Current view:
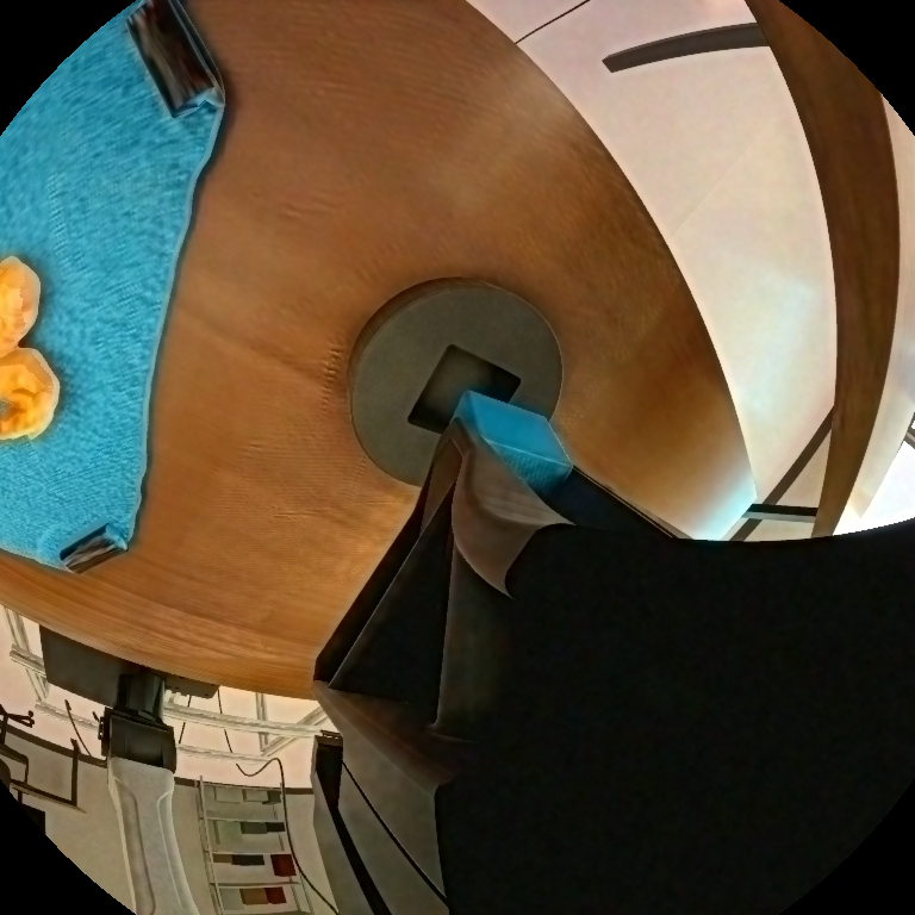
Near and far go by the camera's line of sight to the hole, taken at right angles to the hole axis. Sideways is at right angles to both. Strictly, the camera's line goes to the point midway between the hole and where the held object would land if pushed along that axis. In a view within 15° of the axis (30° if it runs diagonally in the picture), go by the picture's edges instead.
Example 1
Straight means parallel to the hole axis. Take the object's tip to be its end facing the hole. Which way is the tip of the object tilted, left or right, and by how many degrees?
Right, 10 degrees

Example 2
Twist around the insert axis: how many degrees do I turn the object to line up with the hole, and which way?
8°, clockwise

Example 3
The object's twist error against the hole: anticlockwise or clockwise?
The twist error is anticlockwise.

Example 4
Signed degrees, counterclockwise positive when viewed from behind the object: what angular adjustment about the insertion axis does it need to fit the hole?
-8

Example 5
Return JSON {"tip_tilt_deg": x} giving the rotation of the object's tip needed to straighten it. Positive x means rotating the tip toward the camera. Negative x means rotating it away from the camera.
{"tip_tilt_deg": 9}

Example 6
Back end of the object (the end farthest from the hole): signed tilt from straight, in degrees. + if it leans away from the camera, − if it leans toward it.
-9°

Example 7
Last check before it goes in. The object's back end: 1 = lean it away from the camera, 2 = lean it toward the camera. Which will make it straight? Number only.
1

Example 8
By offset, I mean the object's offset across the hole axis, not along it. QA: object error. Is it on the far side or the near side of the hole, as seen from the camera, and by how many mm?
Far side, 3.5 mm

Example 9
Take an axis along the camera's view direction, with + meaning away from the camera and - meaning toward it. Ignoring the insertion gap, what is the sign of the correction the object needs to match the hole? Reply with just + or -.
-

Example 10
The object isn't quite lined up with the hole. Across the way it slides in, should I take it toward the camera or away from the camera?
toward
